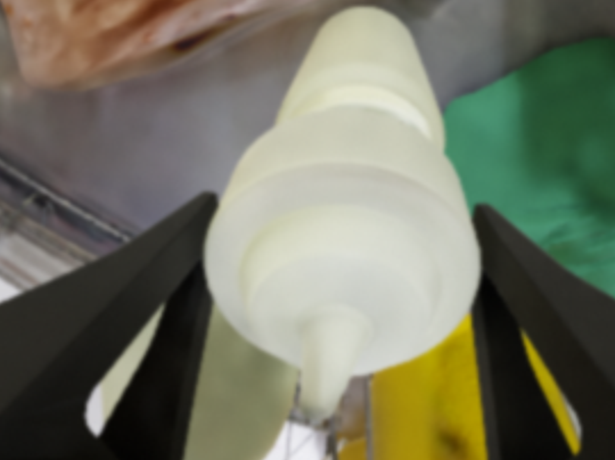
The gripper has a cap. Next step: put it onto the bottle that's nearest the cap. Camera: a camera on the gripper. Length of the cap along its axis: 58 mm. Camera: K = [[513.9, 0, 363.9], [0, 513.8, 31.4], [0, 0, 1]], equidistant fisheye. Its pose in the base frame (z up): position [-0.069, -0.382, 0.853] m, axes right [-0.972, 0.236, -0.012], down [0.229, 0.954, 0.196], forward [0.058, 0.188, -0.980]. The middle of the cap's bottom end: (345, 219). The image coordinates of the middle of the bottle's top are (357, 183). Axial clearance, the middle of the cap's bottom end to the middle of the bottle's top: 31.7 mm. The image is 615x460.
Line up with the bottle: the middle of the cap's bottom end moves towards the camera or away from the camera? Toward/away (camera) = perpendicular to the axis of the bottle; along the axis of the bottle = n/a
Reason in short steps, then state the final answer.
Leading end at (345, 219), bottle at (357, 183)
Gap along the axis ≈ 31.7 mm
Pushed straight on, it lands at (350, 159)
Its miss has a component of 23.0 px towards the camera
Scale that way ≈ 3.09 px/mm
Offset = 23.0 / 3.09 = 7.4 mm
=> Away

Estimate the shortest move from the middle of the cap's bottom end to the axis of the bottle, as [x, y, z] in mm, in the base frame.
[0.0, 7.8, 0.0]

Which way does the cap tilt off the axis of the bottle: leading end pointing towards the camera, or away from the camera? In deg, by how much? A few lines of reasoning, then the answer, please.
Leading end at (345, 219)
50 mm back along its center line: (333, 392)
If it were straight, that would be at (330, 391)
The difference has a component of 0.8 px away from the camera
At about 3.94 px/mm, that's 0.8 / 3.94 = 0.2 mm
Its rear end leans asin(0.2 / 50) = 0° that way
=> 0 degrees

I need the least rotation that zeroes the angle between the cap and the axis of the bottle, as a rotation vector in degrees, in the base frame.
[0, 0, 0]

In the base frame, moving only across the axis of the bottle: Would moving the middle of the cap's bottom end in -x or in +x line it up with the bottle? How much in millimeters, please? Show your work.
Move right ≈ 2.4 mm, along [-0.95, 0.30, 0.00]
Move away from the camera ≈ 7.4 mm, along [0.30, 0.95, 0.00]
x: 2.4 × -0.95 + 7.4 × 0.3 = -0.1 mm
=> -x, 0.1 mm

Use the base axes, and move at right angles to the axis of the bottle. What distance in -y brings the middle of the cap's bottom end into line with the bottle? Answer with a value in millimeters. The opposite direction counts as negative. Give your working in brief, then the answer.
Move right ≈ 2.4 mm, along [-0.95, 0.30, 0.00]
Move away from the camera ≈ 7.4 mm, along [0.30, 0.95, 0.00]
y: 2.4 × 0.3 + 7.4 × 0.95 = 7.8 mm
=> -7.8

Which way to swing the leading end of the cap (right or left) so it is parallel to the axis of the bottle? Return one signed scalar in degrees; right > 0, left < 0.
0
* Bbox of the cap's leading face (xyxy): [228, 108, 463, 306]
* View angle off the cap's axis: 33 degrees
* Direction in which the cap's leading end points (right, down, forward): [0.00, -0.20, 0.98]
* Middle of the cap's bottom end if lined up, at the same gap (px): (353, 246)
